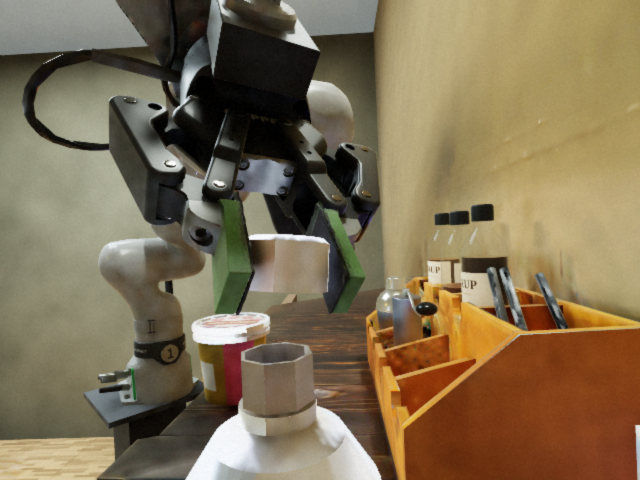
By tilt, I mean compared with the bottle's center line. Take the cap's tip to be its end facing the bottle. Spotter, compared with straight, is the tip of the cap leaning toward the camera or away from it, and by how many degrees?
Toward the camera, 5°

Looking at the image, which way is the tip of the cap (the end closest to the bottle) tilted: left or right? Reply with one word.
left

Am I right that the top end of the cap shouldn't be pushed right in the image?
Yes

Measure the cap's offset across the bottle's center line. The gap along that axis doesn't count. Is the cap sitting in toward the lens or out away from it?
out

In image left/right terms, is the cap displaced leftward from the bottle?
No

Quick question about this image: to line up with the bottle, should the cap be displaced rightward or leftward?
It should be displaced leftward.

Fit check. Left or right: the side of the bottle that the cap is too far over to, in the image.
Right
